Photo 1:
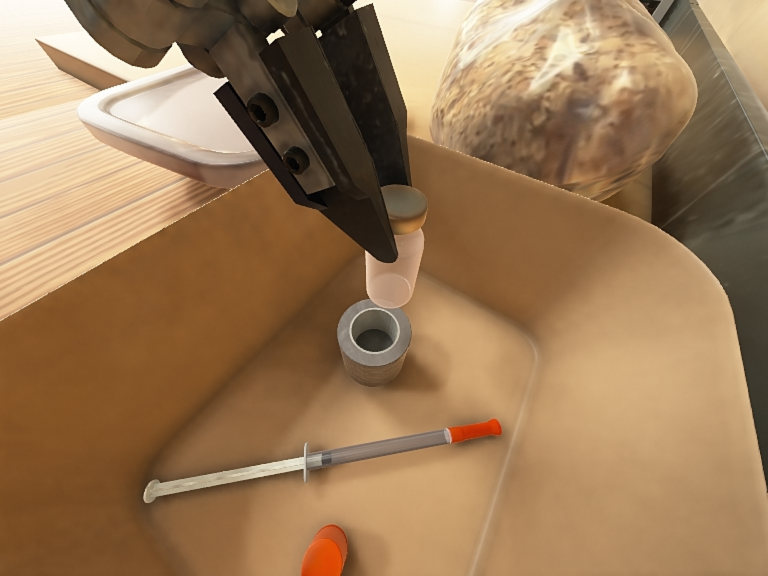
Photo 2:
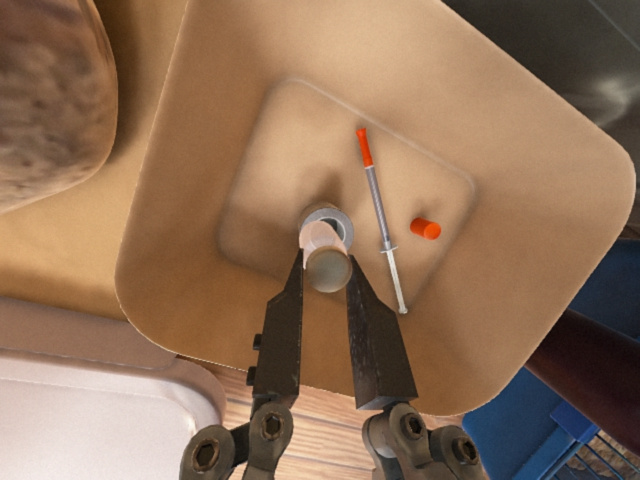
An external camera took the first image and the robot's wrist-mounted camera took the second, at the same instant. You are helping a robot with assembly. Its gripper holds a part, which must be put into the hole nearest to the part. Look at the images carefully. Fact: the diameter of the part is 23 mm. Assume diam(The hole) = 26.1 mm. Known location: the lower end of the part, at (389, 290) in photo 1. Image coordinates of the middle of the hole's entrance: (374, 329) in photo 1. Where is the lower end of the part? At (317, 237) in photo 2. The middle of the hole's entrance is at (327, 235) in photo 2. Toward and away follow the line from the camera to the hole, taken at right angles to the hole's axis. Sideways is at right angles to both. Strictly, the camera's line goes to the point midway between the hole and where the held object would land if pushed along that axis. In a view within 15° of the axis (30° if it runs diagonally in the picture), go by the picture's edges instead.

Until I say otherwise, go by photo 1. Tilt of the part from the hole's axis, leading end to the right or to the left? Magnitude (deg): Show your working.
Leading end at (389, 290)
50 mm back along its center line: (398, 204)
If it were straight, that would be at (399, 206)
The difference has a component of 1.5 px to the left
At about 2.98 px/mm, that's 1.5 / 2.98 = 0.5 mm
Its back end leans asin(0.5 / 50) = 1° that way, so its leading end points to the right
So: 1° right
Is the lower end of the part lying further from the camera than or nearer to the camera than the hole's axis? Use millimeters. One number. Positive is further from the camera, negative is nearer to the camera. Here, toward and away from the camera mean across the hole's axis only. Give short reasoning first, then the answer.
Photo 1: leading end at (389, 290), hole at (374, 329)
Photo 2: leading end at (317, 237), hole at (327, 235)
Let g be the gap along the axis, d the offset away from photo 1's camera, and s the offset to the right in photo 1
s ≈ 6.2 mm
In photo 1 it looks 19.8 mm out along the axis: 0.42 g + 0.9 d - 0.05 s = 19.8
In photo 2 it looks -1.8 mm out along the axis: 0.3 g - 0.42 d - 0.86 s = -1.8
Solving: g = 26.0 mm, d = 10.2 mm
So: 10.2
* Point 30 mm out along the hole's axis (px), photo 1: (375, 301)
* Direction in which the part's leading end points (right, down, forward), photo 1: [-0.04, 0.58, 0.81]
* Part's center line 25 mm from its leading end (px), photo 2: (322, 250)
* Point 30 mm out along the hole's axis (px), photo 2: (334, 247)
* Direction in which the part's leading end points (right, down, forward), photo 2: [-0.11, -0.29, 0.95]
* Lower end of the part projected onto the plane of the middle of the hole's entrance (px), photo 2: (313, 228)
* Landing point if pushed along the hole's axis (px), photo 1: (386, 314)
